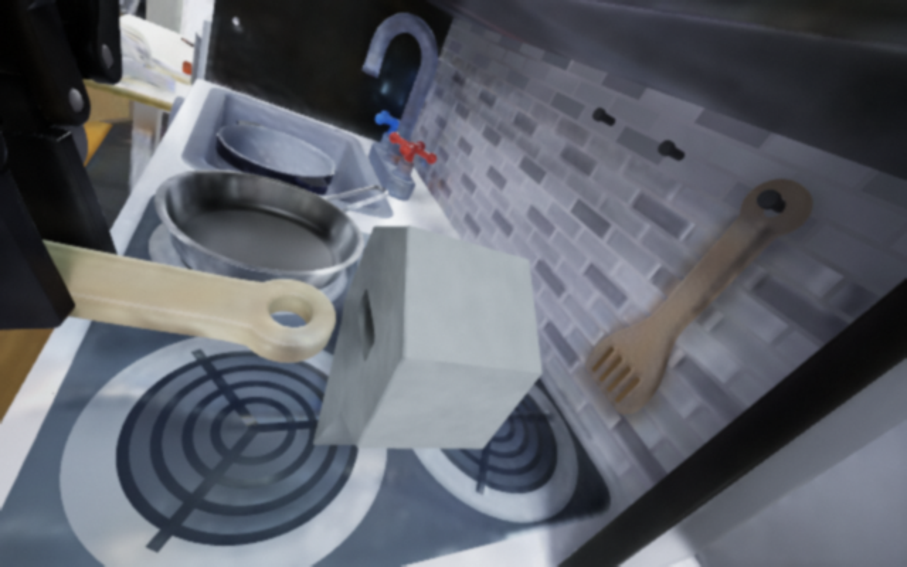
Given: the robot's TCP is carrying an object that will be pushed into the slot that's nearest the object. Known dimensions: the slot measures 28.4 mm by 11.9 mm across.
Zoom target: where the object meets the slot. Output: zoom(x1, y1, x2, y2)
zoom(50, 100, 510, 560)
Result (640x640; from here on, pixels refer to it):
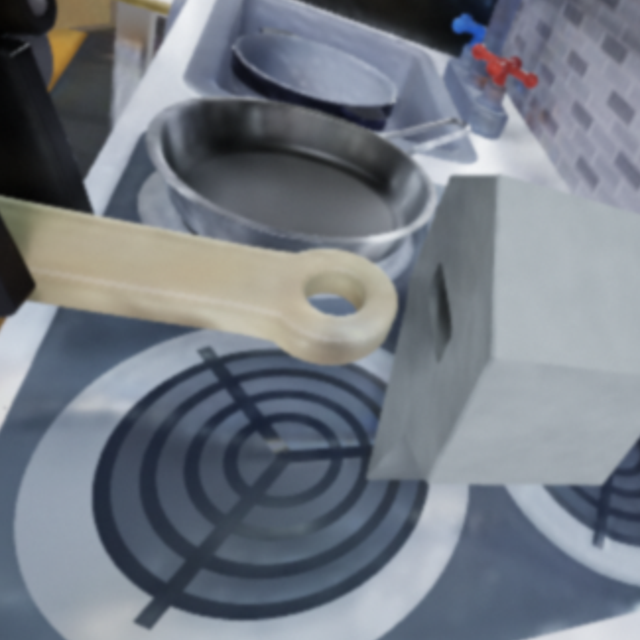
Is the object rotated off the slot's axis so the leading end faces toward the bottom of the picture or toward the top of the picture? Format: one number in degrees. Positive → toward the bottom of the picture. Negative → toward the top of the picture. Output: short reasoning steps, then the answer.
Leading end at (394,315)
50 mm back along its center line: (142,273)
If it were straight, that would be at (137,279)
The difference has a component of 6.2 px toward the top of the picture
At about 5.14 px/mm, that's 6.2 / 5.14 = 1.2 mm
Its tail end leans asin(1.2 / 50) = 1° that way, so its leading end points toward the bottom of the picture
Answer: 1
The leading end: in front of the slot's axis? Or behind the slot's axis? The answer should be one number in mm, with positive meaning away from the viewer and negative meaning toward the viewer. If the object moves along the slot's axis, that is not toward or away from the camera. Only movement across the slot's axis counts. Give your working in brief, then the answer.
Leading end at (394,315), slot at (439,309)
Gap along the axis ≈ 11.7 mm
Pushed straight in, it lands at (441,322)
Its miss has a component of 4.7 px toward the viewer
Scale that way ≈ 1.14 px/mm
Offset = 4.7 / 1.14 = 4.1 mm
Answer: -4.1
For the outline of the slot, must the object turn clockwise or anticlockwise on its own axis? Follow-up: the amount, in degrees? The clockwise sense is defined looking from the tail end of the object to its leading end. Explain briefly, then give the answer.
Across its leading end, its midline runs from (392,336) to (395,296)
Matched to the slot, that would run from (393,333) to (394,299)
So it's rolled about 9° clockwise
Answer: 9° anticlockwise
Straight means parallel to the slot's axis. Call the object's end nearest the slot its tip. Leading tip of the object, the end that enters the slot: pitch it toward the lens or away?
Away
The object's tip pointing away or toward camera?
toward
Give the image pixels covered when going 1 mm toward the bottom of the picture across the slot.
4.0
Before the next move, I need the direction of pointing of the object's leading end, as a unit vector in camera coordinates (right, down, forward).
[0.89, 0.22, 0.40]
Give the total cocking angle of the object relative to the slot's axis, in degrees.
4
